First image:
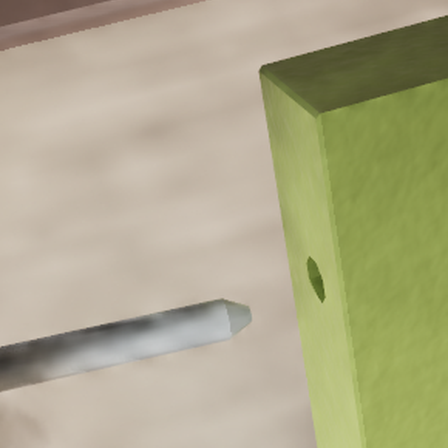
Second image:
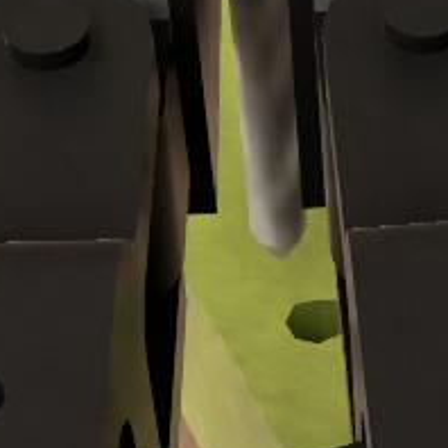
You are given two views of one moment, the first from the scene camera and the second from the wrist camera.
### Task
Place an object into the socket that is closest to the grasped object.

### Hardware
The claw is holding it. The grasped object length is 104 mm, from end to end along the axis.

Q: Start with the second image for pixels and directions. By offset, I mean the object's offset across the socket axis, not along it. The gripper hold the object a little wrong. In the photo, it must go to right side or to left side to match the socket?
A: Right side

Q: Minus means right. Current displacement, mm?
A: 2.1 mm

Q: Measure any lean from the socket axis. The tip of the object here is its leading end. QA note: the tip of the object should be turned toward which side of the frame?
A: Right

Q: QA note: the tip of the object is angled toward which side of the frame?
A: Left
